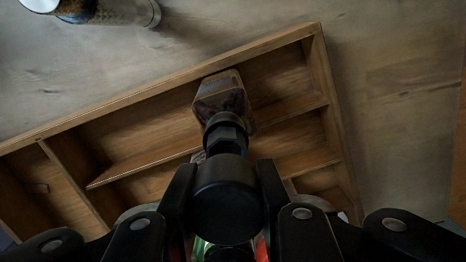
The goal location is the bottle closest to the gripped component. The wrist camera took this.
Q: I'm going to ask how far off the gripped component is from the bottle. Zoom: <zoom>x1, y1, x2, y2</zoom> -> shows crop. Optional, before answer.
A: <zoom>170, 90, 320, 240</zoom>
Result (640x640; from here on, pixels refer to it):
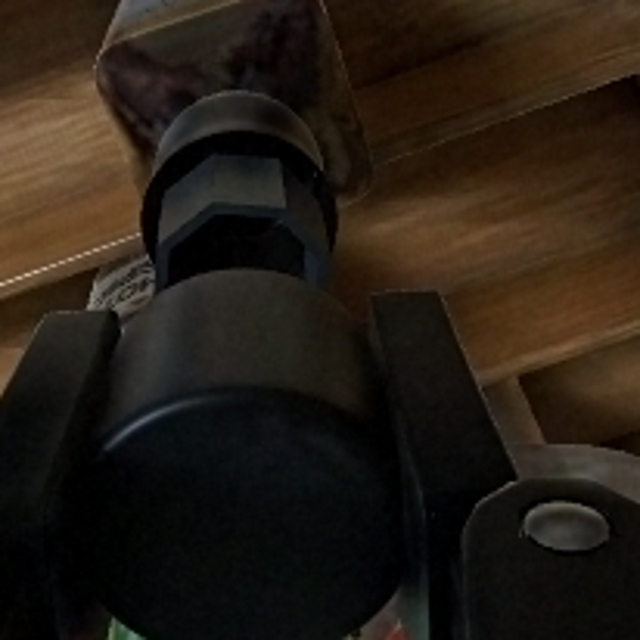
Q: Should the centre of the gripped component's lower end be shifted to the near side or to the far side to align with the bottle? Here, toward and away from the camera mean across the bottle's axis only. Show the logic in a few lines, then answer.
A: Leading end at (244, 390), bottle at (241, 284)
Gap along the axis ≈ 24.4 mm
Pushed straight on, it lands at (241, 272)
Its miss has a component of 12.0 px to the near side
Scale that way ≈ 7.65 px/mm
Offset = 12.0 / 7.65 = 1.6 mm
Answer: Far side
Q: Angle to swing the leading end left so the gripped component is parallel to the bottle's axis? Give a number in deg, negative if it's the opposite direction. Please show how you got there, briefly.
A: Leading end at (244, 390)
20 mm back along its center line: (243, 535)
If it were straight, that would be at (248, 534)
The difference has a component of 5.3 px left
At about 12.9 px/mm, that's 5.3 / 12.9 = 0.4 mm
Its tail end leans asin(0.4 / 20) = 1° that way, so its leading end points right
Answer: 1
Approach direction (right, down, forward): [-0.04, -0.37, 0.93]
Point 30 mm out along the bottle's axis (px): (245, 439)
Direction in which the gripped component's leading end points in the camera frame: [-0.02, -0.37, 0.93]
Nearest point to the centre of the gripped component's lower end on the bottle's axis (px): (244, 404)
